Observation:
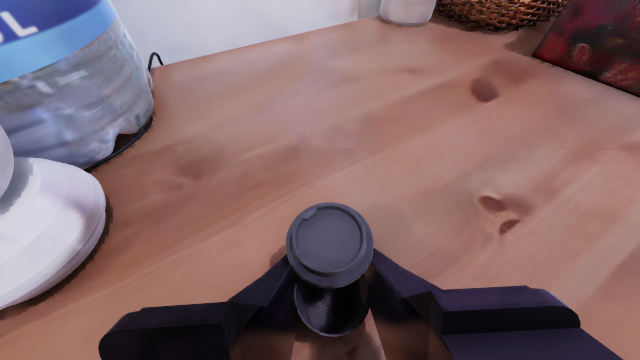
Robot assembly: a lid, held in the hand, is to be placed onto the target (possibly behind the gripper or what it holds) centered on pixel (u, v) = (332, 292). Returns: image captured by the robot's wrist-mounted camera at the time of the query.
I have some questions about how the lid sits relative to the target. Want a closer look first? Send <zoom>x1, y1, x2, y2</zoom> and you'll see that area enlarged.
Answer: <zoom>160, 80, 440, 360</zoom>
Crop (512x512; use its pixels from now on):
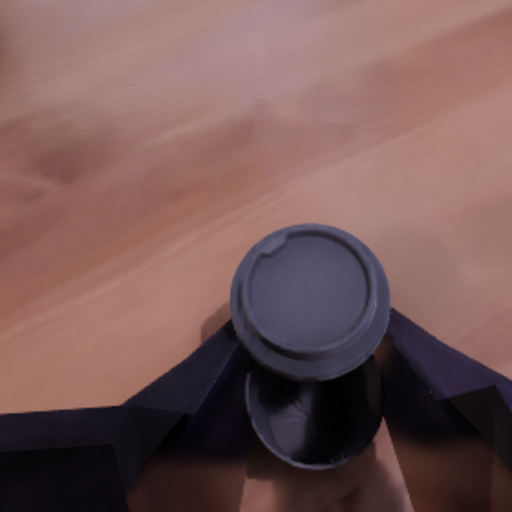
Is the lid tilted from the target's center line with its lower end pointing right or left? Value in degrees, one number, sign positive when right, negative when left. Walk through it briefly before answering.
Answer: Lower end at (309, 297)
10 mm back along its center line: (308, 280)
If it were straight, that would be at (311, 278)
The difference has a component of 2.7 px left
At about 4.7 px/mm, that's 2.7 / 4.7 = 0.6 mm
Its top leans asin(0.6 / 10) = 3° that way, so its lower end points right
Answer: 3
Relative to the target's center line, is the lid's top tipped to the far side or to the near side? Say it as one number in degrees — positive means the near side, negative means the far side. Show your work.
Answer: If it were straight, the lid would be seen about 23° from end-on
It's seen about 21° from end-on
Its top leans 23 - 21 = 2° to the near side, so its lower end points to the far side
Answer: 2
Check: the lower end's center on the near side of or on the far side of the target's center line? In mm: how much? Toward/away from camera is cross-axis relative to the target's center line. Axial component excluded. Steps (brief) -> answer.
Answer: Lower end at (309, 297), target at (315, 387)
Gap along the axis ≈ 6.9 mm
Pushed straight on, it lands at (308, 309)
Its miss has a component of 76.7 px to the far side
Scale that way ≈ 4.37 px/mm
Offset = 76.7 / 4.37 = 17.6 mm
Answer: Far side, 17.6 mm
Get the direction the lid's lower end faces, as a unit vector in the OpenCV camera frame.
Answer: [0.06, 0.58, 0.82]
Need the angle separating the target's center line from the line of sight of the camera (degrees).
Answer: 13 degrees
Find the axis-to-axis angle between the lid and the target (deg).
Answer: 4 degrees
